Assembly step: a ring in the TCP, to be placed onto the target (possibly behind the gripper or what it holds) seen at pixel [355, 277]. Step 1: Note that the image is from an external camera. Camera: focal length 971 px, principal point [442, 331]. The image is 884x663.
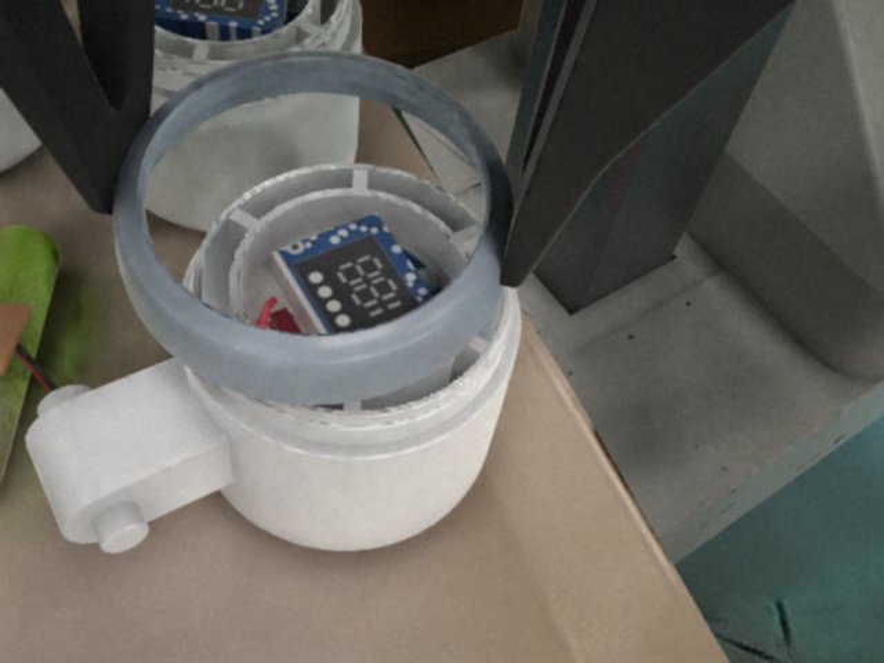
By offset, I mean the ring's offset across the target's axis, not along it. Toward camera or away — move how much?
2 mm toward the camera.
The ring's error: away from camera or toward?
Away from the camera.
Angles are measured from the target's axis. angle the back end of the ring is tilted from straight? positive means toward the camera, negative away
+4°
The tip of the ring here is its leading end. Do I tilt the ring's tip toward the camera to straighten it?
Yes.
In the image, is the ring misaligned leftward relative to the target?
Yes
